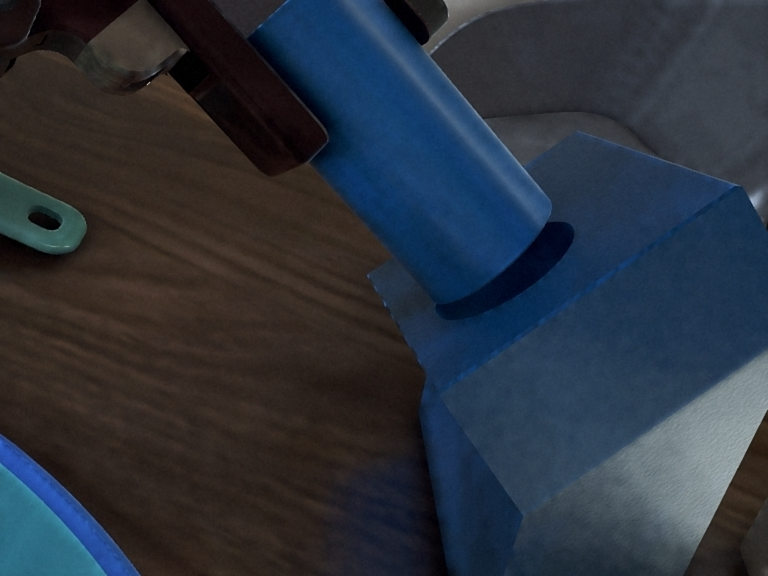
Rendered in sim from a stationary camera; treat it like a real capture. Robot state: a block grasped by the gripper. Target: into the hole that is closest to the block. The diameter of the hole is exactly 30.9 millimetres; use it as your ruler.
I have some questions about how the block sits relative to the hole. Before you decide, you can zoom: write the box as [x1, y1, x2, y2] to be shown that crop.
[210, 0, 670, 460]
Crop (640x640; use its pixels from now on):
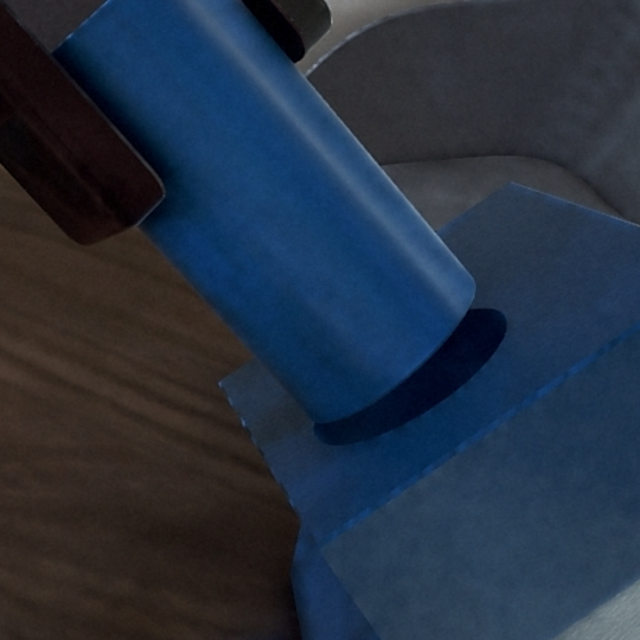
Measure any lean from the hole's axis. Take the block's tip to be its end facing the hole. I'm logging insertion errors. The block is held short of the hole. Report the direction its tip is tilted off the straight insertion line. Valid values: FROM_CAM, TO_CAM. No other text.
TO_CAM
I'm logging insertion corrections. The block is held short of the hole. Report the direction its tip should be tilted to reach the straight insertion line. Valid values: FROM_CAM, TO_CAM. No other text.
FROM_CAM
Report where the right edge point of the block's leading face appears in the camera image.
[474, 279]
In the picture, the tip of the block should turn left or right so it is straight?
left
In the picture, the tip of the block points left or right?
right
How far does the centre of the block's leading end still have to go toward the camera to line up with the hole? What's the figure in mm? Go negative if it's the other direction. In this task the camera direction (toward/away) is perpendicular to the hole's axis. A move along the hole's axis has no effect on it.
-1
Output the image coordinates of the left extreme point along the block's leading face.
[310, 418]
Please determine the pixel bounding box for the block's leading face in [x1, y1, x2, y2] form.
[310, 277, 477, 425]
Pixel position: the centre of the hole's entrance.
[408, 375]
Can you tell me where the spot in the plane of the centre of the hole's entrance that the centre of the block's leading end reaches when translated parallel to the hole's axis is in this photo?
[409, 376]
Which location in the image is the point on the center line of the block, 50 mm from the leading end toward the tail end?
[148, 69]
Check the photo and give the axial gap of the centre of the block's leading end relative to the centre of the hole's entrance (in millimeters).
5 mm
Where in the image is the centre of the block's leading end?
[391, 349]
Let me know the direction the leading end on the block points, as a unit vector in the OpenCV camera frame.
[0.65, 0.72, 0.25]
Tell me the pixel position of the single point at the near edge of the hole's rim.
[430, 409]
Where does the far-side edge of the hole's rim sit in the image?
[388, 345]
